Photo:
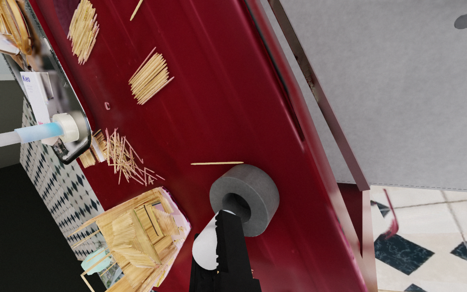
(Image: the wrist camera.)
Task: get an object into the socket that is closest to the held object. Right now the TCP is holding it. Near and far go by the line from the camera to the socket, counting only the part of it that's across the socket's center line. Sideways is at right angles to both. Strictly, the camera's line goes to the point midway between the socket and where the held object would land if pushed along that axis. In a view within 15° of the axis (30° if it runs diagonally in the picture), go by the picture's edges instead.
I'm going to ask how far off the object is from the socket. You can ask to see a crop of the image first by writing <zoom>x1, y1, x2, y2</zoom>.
<zoom>190, 180, 290, 280</zoom>
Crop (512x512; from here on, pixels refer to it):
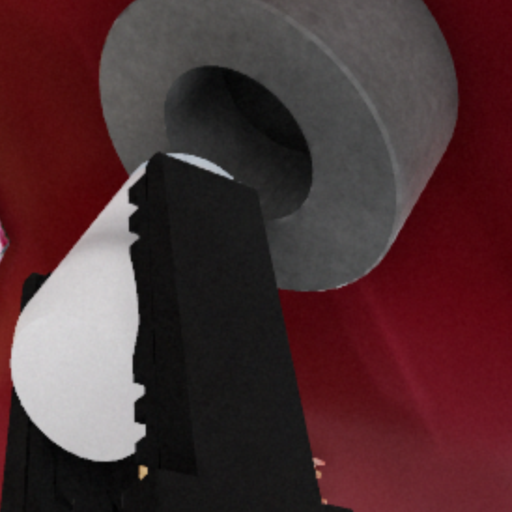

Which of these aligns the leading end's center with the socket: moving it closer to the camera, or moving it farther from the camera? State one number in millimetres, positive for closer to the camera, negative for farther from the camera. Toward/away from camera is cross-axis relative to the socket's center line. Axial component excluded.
8.9

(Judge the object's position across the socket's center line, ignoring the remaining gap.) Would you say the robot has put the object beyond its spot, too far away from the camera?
Yes

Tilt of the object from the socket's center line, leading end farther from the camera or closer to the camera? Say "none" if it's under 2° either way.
farther

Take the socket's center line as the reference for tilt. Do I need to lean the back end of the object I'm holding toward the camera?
No.

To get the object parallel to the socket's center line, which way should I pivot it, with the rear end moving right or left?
left

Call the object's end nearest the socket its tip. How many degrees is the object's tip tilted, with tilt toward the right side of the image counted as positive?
-4°
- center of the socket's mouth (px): x=235, y=144
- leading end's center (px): x=190, y=225
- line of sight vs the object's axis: 42°
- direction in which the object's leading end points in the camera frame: [0.37, -0.21, 0.91]
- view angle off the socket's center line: 49°
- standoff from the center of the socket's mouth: 9.0 mm
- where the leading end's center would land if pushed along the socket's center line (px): x=223, y=187
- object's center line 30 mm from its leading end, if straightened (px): x=54, y=387
